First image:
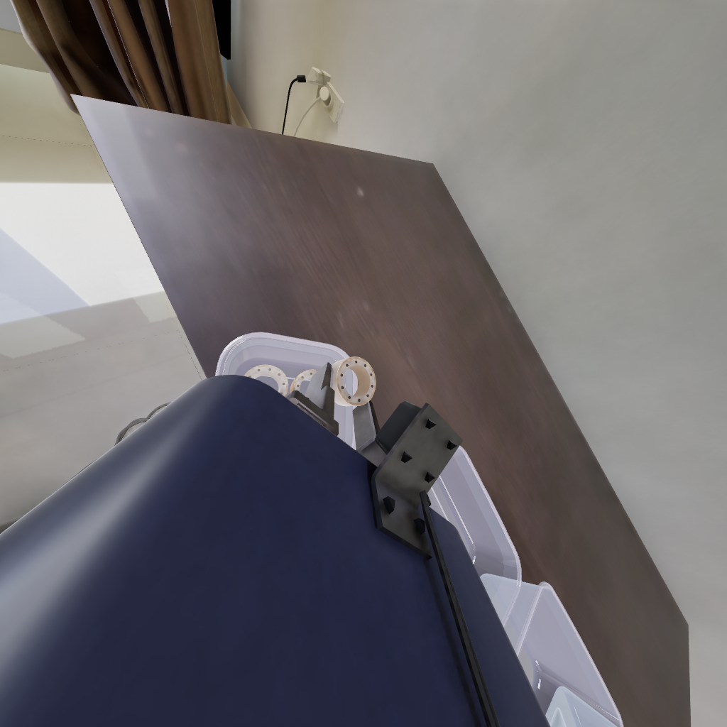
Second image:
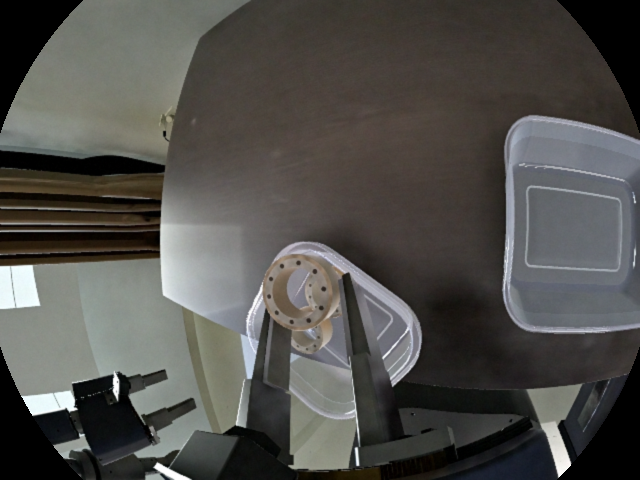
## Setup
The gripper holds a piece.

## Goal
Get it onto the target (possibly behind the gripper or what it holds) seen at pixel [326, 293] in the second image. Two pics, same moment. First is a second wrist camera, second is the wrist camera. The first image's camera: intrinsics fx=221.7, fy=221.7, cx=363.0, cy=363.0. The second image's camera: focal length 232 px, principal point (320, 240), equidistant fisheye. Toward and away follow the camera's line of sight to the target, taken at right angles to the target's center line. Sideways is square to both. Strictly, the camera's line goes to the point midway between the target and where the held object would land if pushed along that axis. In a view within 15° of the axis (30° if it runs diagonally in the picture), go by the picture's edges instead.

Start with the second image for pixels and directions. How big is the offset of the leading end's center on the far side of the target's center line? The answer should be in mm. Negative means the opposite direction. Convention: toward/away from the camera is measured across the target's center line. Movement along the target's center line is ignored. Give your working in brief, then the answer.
The second image: leading end at (307, 289), target at (326, 293)
The first image: leading end at (345, 382), target at (313, 388)
Let g be the gap along the axis, d the offset away from the second image's camera, and s the offset downward in the second image
s ≈ -7.6 mm
In the second image it looks 9.2 mm out along the axis: 0.5 g + 0.86 d + 0.04 s = 9.2
In the first image it looks 11.7 mm across the axis (down is positive): -0.94 d + 0.34 s = 11.7
Solving: g = 45.1 mm, d = -15.2 mm
Answer: -15.2

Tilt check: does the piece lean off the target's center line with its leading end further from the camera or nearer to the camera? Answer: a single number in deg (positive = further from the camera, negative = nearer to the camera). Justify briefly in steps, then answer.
If it were straight, the piece would be seen about 34° from end-on
It's seen about 23° from end-on
Its rear end leans 34 - 23 = 11° nearer to the camera, so its leading end points further from the camera
Answer: 11

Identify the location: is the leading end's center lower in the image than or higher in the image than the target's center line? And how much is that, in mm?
7.6 mm higher

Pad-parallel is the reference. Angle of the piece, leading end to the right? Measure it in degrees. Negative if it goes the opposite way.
-1
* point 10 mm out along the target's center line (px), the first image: (316, 386)
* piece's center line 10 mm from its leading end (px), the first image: (352, 381)
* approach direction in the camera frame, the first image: [-0.46, 0.28, 0.84]
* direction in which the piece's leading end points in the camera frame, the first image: [-0.61, 0.16, 0.78]
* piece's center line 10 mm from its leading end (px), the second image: (300, 291)
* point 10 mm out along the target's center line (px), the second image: (320, 296)
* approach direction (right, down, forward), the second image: [0.48, -0.01, 0.88]
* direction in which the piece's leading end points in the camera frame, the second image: [0.32, 0.09, 0.94]
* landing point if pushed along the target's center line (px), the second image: (338, 277)
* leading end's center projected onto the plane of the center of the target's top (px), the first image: (329, 391)
